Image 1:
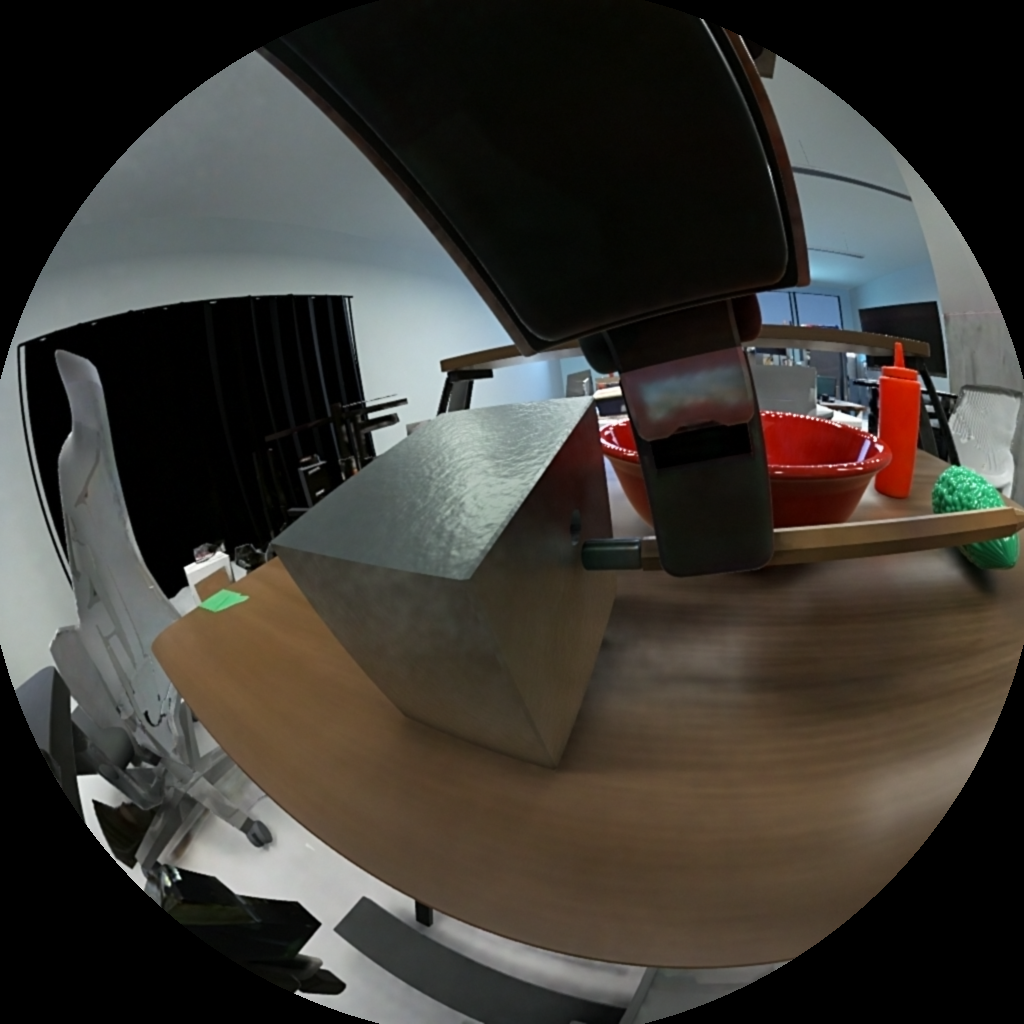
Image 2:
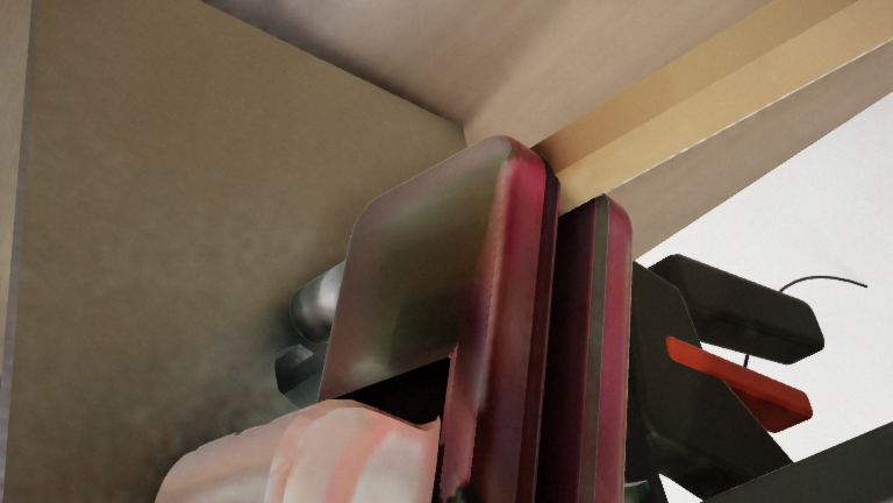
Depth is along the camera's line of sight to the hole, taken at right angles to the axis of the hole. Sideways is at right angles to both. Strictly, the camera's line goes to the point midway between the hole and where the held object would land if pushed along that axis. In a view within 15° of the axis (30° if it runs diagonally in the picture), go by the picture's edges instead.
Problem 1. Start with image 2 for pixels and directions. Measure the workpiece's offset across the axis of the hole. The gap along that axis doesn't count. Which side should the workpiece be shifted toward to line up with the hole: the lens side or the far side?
the lens side
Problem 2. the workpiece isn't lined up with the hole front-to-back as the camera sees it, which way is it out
back, away from the camera
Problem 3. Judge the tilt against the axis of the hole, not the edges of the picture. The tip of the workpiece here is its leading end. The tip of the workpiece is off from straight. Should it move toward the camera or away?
toward
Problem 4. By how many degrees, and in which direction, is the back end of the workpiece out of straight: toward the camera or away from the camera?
4°, toward the camera
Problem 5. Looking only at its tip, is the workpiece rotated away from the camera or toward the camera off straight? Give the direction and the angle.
Away from the camera, 4°
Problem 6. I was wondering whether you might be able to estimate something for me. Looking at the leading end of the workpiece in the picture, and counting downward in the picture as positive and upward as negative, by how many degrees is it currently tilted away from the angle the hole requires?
-4°
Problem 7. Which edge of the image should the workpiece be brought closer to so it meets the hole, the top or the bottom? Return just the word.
bottom
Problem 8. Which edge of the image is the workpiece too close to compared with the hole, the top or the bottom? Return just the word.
top
